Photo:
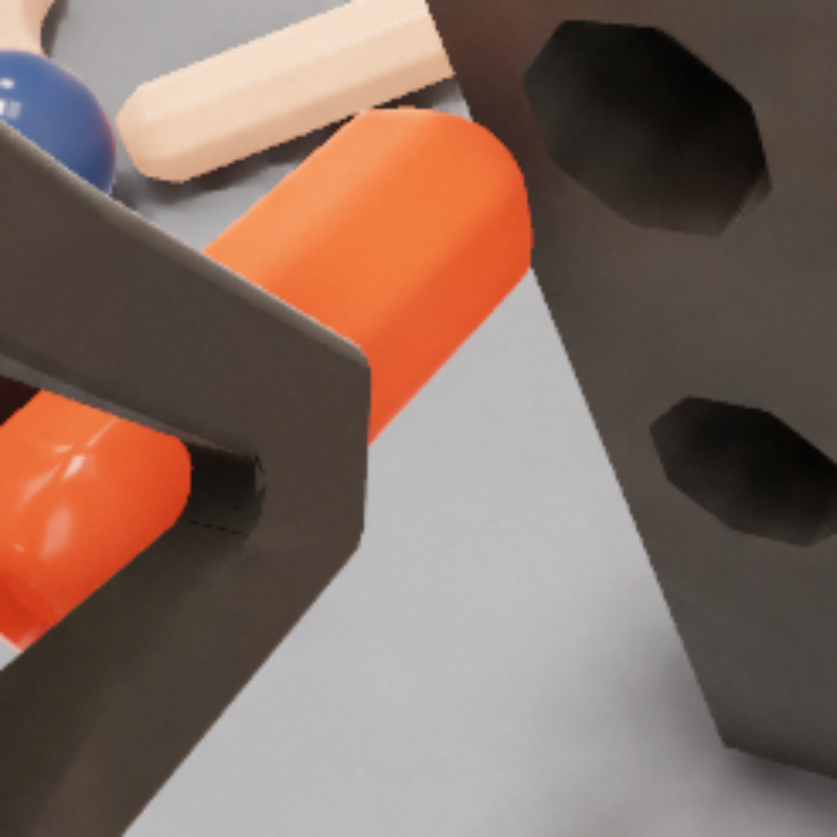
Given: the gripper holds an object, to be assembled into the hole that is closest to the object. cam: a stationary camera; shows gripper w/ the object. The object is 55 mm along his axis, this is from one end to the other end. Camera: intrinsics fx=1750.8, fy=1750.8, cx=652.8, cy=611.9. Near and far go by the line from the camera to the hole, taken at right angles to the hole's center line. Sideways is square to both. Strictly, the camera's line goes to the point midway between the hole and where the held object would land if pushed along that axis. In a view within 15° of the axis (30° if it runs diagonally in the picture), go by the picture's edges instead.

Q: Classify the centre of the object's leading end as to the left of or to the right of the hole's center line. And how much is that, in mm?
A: 9.7 mm left
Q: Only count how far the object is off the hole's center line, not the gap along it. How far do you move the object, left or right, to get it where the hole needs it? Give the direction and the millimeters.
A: 9.7 mm right
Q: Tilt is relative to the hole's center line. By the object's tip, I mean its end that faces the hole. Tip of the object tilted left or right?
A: Right
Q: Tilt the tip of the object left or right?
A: Left
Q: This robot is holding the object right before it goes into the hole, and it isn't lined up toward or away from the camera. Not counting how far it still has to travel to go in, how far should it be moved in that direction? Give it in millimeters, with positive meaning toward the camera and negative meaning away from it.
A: +9.2 mm
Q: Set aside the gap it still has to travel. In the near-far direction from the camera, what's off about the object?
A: It's too far from the camera.
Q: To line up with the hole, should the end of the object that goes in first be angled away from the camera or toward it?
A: toward
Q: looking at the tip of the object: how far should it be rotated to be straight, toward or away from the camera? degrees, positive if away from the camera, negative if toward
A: -9°
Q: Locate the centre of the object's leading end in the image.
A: [468, 175]
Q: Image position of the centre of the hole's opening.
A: [645, 133]
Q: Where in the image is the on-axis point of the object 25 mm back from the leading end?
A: [291, 348]
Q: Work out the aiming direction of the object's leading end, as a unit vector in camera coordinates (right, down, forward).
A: [0.46, -0.66, 0.60]
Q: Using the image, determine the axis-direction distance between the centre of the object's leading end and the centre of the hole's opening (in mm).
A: 6.9
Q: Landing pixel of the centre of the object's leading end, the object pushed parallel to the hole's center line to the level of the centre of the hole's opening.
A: [508, 120]
